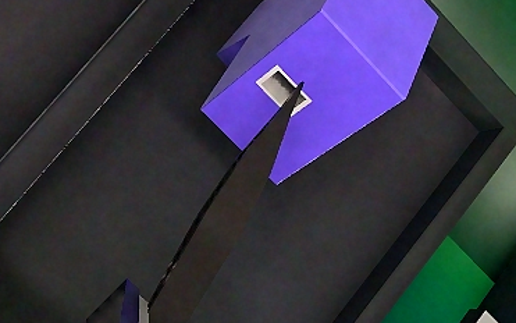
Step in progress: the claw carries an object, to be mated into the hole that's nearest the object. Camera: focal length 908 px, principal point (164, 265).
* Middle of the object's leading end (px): (301, 83)
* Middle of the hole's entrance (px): (283, 91)
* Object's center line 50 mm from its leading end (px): (225, 209)
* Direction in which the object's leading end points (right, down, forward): [0.43, -0.68, 0.59]
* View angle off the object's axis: 40°
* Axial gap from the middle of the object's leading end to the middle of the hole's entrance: 2.7 mm
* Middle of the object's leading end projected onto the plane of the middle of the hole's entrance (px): (304, 77)
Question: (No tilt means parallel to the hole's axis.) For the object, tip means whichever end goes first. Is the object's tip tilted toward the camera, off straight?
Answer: Yes.
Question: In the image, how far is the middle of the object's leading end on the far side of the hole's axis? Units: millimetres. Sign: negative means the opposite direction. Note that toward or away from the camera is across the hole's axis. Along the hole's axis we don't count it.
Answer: -6.9
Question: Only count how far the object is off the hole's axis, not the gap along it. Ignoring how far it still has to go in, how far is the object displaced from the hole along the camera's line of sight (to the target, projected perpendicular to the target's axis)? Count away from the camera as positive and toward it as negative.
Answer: -6.9 mm
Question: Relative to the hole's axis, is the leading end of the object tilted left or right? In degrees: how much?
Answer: Right, 1°
